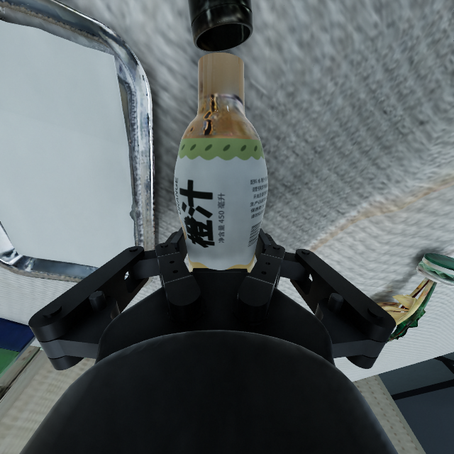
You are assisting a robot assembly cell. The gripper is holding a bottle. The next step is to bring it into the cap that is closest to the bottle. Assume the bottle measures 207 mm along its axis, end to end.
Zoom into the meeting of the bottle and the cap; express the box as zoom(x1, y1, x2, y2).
zoom(100, 0, 370, 270)
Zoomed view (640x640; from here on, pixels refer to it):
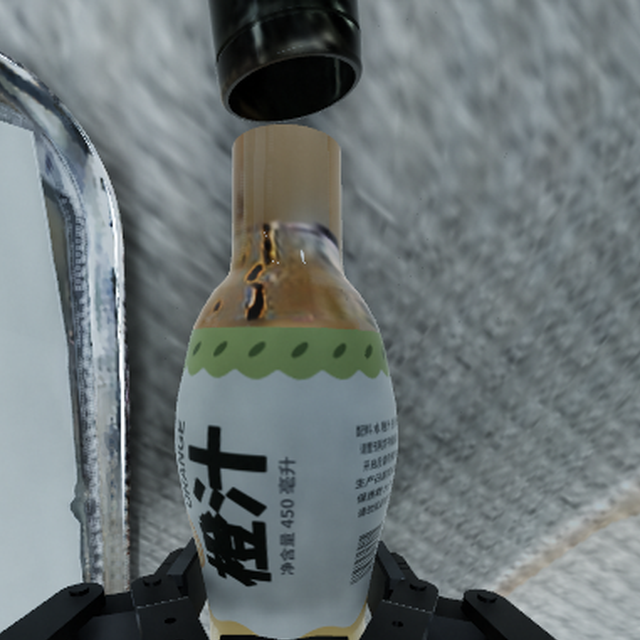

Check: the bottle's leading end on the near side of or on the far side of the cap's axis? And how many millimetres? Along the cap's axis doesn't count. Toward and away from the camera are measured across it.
far side, 2.4 mm

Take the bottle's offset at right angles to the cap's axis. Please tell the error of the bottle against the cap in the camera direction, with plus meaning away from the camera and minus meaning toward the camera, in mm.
+2.4 mm

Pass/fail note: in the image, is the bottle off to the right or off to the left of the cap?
Off to the left

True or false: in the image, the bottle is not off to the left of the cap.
False

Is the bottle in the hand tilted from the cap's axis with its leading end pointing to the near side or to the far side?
far side

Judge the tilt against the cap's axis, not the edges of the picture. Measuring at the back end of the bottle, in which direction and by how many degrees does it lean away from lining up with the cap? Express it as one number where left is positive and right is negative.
+9°

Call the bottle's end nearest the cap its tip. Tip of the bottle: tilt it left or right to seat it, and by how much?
Left by 9°
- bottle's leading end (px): [286, 153]
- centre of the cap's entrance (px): [291, 92]
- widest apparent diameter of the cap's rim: 131 px
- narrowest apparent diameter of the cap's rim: 58 px
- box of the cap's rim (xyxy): [228, 55, 355, 121]
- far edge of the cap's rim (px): [293, 118]
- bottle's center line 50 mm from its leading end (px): [287, 377]
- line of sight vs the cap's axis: 73 degrees
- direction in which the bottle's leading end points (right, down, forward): [0.01, -0.90, -0.44]
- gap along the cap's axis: 8.9 mm
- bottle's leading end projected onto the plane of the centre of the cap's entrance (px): [280, 100]
